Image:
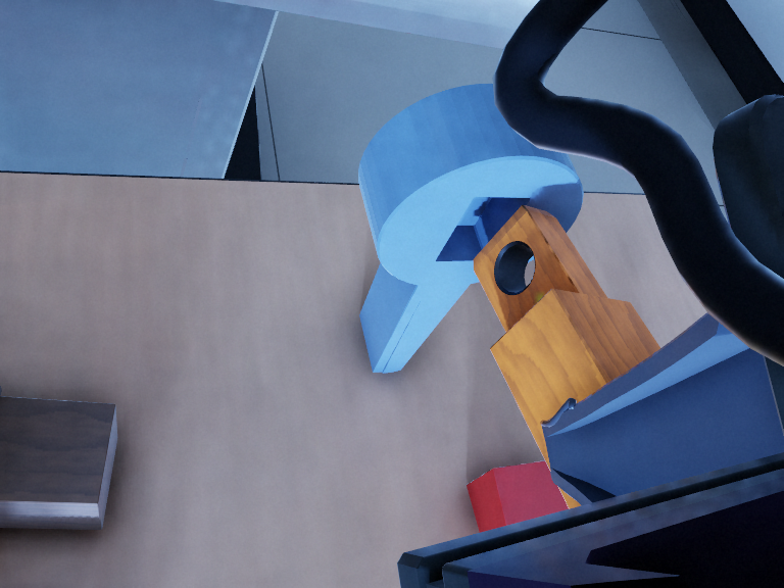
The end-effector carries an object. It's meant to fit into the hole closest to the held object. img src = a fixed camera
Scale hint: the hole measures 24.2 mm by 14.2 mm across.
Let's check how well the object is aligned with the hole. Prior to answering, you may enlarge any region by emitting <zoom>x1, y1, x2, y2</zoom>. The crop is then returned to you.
<zoom>320, 70, 680, 430</zoom>
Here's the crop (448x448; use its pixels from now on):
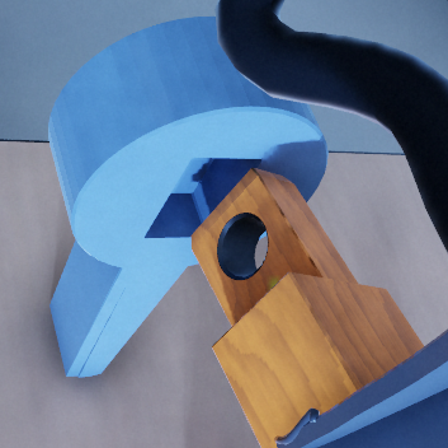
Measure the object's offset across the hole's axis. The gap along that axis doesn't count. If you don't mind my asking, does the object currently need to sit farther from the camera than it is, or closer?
closer
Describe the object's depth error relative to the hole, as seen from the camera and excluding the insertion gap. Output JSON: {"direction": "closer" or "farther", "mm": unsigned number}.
{"direction": "farther", "mm": 3.1}
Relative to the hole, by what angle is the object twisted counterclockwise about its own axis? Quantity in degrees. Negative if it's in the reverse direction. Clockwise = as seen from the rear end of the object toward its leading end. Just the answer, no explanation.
-18
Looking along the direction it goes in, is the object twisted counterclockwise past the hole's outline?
No.
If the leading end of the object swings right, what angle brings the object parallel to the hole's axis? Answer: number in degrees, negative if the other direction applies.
8
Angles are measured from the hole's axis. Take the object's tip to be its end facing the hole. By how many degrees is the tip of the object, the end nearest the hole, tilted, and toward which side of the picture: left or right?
8° to the left
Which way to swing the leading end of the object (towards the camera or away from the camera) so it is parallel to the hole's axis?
towards
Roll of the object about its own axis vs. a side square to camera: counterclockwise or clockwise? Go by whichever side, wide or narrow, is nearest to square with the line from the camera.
counterclockwise
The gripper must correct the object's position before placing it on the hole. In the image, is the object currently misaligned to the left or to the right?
To the right
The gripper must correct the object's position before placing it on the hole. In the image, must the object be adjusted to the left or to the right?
To the left
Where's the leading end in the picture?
[235, 205]
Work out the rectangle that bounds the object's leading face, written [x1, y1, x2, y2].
[187, 164, 285, 243]
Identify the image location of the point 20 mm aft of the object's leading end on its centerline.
[283, 289]
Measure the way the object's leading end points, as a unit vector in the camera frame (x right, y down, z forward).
[-0.32, -0.77, 0.56]
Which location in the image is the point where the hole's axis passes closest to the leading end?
[203, 208]
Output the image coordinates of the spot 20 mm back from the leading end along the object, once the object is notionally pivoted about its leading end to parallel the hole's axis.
[270, 298]
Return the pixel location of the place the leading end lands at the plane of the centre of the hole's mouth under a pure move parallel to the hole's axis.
[232, 197]
